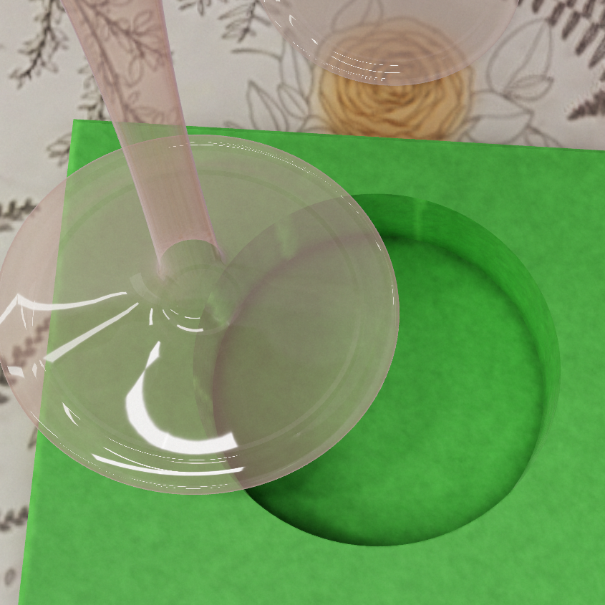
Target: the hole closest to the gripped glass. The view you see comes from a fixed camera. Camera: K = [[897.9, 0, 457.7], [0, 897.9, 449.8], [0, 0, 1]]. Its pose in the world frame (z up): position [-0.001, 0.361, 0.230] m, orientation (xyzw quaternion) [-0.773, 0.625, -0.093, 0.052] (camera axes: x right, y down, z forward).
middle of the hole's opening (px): [379, 363]
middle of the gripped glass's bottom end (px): [204, 308]
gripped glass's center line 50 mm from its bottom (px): [153, 133]
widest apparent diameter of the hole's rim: 368 px
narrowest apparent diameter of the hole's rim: 350 px
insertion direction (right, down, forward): [-0.08, 0.20, 0.98]
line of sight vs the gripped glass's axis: 27°
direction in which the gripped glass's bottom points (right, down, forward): [-0.14, 0.29, 0.95]
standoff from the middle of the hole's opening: 12.3 mm
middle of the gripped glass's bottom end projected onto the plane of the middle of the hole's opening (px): [217, 330]
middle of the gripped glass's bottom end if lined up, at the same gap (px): [379, 343]
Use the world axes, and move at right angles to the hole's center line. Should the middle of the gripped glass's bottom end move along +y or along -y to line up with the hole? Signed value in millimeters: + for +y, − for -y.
-31.8
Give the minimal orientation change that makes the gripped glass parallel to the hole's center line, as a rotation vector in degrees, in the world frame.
[-2, -6, 0]
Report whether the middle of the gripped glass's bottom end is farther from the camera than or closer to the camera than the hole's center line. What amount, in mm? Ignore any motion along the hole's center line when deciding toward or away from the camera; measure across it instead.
farther, 15.2 mm
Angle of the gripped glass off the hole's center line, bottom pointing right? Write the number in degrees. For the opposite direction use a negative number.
-5
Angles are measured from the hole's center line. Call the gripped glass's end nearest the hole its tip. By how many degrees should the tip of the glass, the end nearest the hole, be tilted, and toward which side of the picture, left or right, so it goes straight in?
5° to the right
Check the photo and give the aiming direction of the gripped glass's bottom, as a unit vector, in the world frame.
[-0.11, 0.04, -0.99]
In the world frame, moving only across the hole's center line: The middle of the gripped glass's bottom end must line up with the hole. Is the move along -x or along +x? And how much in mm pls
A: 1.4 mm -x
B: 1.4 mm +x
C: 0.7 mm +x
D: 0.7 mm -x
C
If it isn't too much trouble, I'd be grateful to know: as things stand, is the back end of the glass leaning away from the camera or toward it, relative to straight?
Away
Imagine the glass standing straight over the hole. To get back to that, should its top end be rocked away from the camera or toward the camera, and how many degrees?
Toward the camera, 5 degrees.
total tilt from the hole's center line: 7°
